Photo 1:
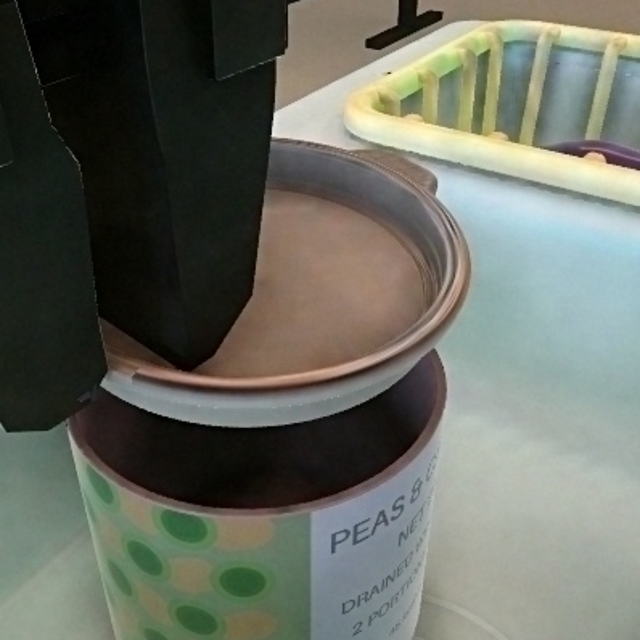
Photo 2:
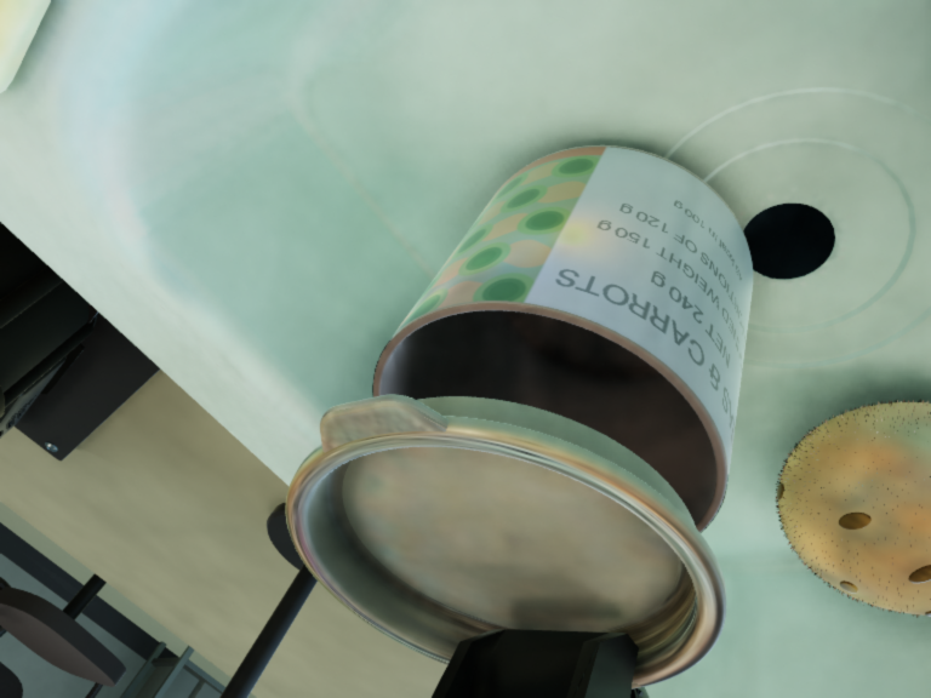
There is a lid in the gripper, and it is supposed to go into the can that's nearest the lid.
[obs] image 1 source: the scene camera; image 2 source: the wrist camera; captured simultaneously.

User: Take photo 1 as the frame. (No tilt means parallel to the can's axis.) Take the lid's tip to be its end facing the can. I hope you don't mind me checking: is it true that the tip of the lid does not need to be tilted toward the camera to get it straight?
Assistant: No
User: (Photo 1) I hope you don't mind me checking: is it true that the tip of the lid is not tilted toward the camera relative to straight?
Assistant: Yes
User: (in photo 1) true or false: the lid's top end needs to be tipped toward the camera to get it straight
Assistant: false
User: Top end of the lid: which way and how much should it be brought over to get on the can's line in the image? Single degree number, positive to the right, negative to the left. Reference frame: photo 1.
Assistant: -2°
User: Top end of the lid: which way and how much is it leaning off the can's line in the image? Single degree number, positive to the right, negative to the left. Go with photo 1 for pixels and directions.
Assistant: 2°
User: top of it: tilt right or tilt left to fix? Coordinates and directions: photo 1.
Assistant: left
